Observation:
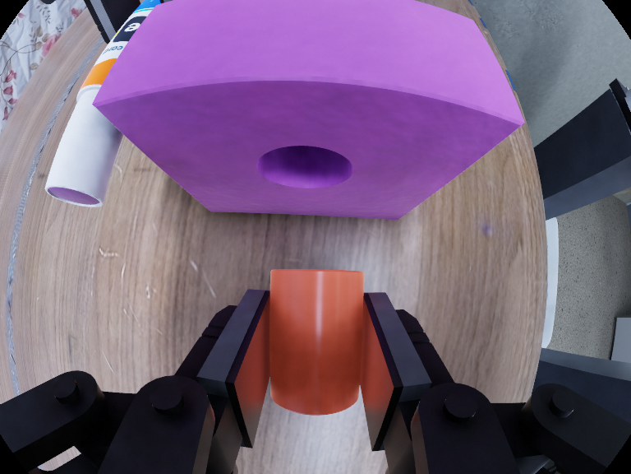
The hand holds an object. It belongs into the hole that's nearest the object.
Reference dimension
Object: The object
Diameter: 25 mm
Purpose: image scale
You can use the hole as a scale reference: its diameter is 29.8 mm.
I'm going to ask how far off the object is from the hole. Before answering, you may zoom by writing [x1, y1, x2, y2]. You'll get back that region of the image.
[160, 80, 520, 440]
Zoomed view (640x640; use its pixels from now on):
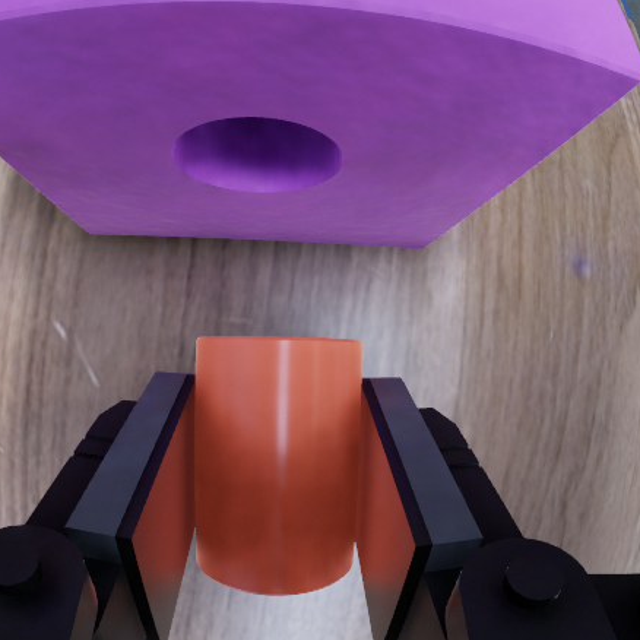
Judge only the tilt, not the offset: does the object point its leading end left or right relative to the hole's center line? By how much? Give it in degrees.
left, 1 degree
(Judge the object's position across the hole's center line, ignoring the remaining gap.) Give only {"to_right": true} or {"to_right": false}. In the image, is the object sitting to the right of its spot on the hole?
{"to_right": true}
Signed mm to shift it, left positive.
4.8 mm
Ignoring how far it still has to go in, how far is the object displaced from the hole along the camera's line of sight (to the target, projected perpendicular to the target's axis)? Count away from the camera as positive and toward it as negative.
-3.1 mm
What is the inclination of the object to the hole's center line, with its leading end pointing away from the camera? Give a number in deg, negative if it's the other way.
-1
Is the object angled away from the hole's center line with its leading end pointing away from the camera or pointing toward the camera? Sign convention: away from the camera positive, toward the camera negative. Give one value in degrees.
-1
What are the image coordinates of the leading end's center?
[279, 340]
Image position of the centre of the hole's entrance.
[257, 160]
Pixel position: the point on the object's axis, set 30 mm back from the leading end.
[275, 529]
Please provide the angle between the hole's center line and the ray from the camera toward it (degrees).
64 degrees
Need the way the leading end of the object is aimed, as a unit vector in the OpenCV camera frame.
[0.02, -0.99, 0.17]
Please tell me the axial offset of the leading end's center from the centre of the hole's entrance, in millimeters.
30.7 mm
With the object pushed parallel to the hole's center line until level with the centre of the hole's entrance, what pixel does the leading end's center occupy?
[285, 154]
